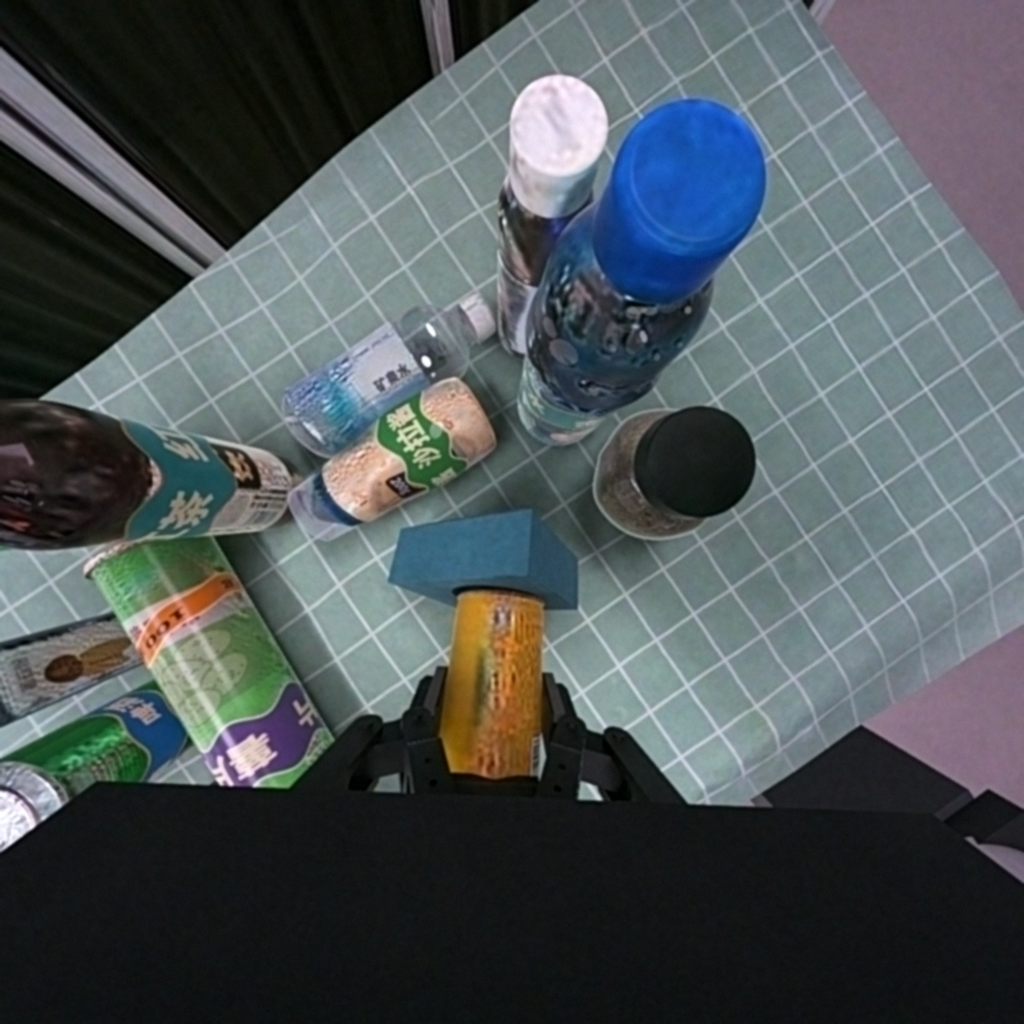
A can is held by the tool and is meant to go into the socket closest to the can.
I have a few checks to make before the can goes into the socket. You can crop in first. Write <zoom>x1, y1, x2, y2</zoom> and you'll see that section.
<zoom>300, 520, 600, 820</zoom>
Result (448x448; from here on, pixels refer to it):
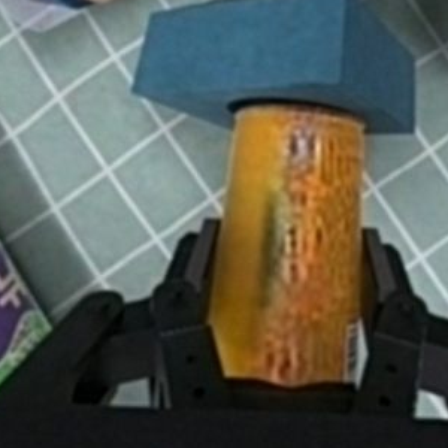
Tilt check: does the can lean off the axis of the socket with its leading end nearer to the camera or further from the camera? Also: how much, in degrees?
Nearer, 1°
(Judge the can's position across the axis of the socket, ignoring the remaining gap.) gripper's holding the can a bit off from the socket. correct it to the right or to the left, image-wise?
to the left
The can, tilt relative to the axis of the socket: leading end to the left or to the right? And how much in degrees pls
Left, 1°
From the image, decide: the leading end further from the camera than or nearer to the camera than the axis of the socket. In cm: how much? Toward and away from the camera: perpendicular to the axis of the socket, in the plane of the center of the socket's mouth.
Hard to tell from this view: somewhere between 1.00 cm nearer and 0.10 cm further. I'd look again from closer, or from another side.
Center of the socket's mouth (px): (292, 115)
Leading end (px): (300, 119)
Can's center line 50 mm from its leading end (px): (288, 265)
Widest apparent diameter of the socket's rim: 134 px
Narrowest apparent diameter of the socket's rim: 29 px
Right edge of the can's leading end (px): (364, 124)
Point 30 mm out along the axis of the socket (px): (283, 197)
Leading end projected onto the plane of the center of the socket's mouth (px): (300, 115)
